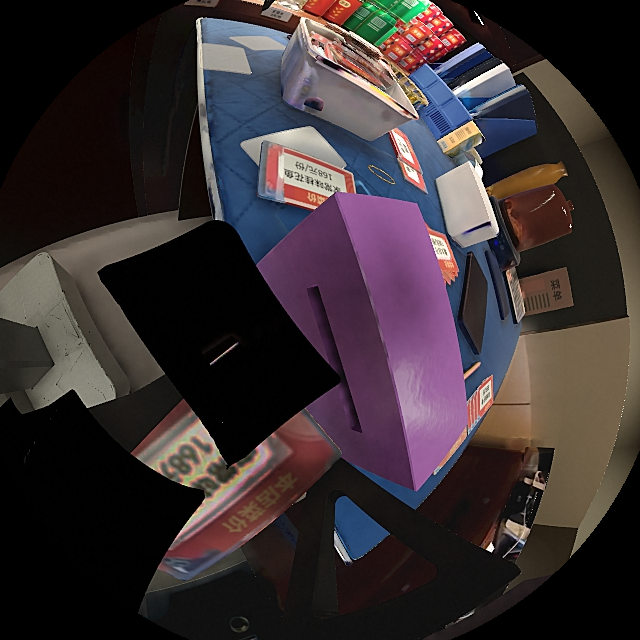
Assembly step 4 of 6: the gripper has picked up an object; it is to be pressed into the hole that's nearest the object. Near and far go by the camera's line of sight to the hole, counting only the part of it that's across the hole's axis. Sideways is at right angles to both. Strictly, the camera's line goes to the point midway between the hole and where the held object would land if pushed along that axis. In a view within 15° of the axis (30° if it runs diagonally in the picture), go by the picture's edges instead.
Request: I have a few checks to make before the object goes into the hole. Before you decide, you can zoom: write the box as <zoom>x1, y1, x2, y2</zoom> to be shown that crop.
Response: <zoom>140, 190, 460, 510</zoom>
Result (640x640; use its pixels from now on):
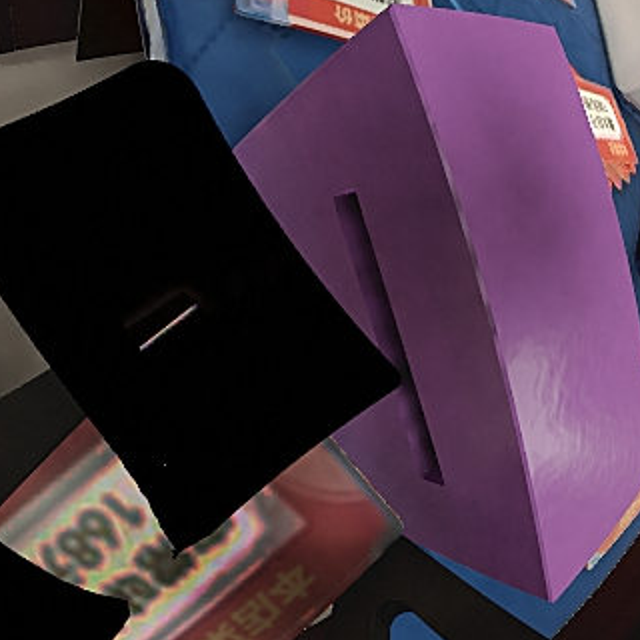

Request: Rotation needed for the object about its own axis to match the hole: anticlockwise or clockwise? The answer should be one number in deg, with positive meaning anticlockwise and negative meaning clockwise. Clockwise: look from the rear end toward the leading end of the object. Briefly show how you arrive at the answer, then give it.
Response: Across its leading end, its midline runs from (220, 291) to (402, 522)
Matched to the hole, that would run from (219, 291) to (405, 524)
So it's rolled about 2° clockwise
Answer: 2

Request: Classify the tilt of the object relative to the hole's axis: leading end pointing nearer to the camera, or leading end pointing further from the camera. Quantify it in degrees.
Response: nearer, 10°

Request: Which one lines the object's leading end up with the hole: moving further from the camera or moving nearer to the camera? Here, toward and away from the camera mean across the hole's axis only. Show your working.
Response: Leading end at (322, 427), hole at (391, 349)
Gap along the axis ≈ 21.4 mm
Pushed straight in, it lands at (413, 377)
Its miss has a component of 5.1 px nearer to the camera
Scale that way ≈ 2.82 px/mm
Offset = 5.1 / 2.82 = 1.8 mm
Answer: further

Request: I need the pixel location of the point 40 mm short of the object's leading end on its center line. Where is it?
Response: (150, 578)

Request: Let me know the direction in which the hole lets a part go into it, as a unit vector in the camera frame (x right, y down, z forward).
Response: [0.78, -0.28, 0.56]

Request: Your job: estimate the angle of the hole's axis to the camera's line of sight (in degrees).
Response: 57°

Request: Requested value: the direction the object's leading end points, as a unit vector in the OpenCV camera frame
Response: [0.69, -0.57, 0.46]

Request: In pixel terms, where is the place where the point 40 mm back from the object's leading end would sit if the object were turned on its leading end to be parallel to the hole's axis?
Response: (105, 529)
